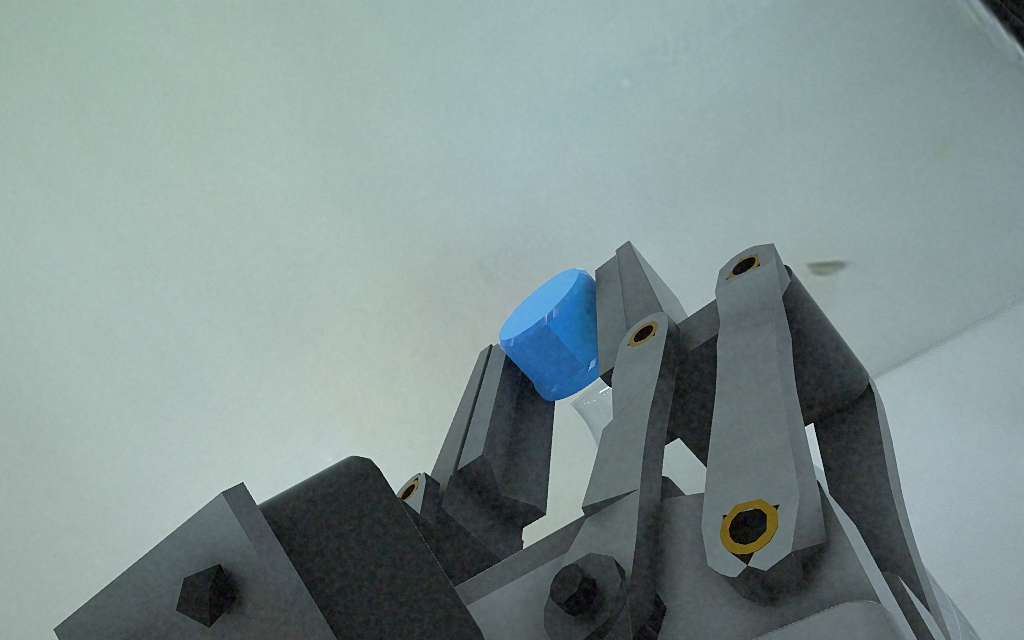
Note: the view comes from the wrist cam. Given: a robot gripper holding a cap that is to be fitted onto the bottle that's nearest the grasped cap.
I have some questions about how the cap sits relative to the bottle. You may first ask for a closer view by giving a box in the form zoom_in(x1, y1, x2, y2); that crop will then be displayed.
zoom_in(510, 260, 730, 480)
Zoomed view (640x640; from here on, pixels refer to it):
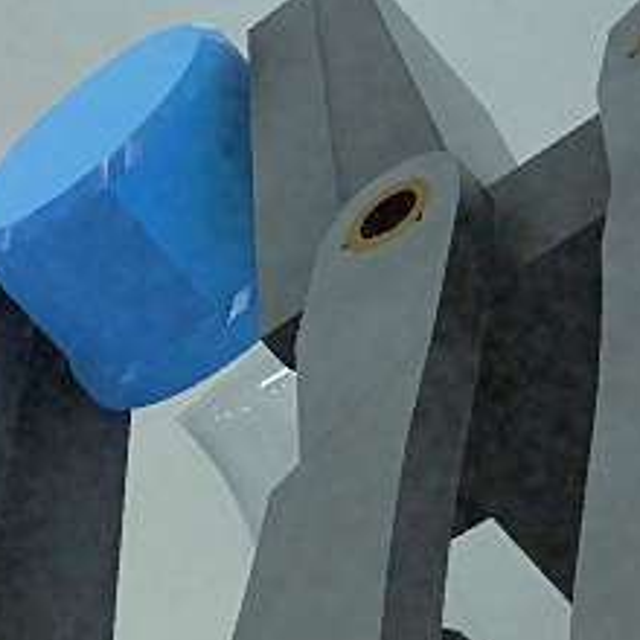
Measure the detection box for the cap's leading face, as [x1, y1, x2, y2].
[90, 165, 360, 411]
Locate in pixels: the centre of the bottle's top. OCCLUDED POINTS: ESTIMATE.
(277, 337)
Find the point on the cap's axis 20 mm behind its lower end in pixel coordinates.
(86, 133)
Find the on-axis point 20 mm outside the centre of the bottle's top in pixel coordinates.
(154, 179)
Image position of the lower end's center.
(221, 284)
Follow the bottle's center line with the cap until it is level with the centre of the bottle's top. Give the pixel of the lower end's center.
(276, 354)
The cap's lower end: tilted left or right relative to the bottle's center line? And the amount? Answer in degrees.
right, 3 deg
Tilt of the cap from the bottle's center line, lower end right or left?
right
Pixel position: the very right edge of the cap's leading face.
(351, 172)
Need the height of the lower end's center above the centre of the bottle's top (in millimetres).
9 mm
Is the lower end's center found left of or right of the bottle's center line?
left
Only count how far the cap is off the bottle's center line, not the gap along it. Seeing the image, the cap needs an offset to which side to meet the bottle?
The right
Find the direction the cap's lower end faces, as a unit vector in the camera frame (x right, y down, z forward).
[0.66, 0.72, 0.24]
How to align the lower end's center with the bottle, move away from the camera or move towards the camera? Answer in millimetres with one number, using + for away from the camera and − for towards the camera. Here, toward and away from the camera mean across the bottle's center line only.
5
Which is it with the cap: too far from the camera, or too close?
Too close to the camera, 5 mm.
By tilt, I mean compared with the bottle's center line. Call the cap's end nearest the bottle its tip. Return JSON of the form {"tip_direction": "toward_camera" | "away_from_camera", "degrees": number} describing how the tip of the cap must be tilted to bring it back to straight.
{"tip_direction": "toward_camera", "degrees": 9}
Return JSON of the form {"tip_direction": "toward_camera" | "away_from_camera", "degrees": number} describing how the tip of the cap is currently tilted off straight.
{"tip_direction": "away_from_camera", "degrees": 9}
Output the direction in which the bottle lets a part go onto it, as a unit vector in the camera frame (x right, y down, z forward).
[0.62, 0.78, 0.08]
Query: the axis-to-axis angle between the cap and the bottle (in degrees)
10 deg
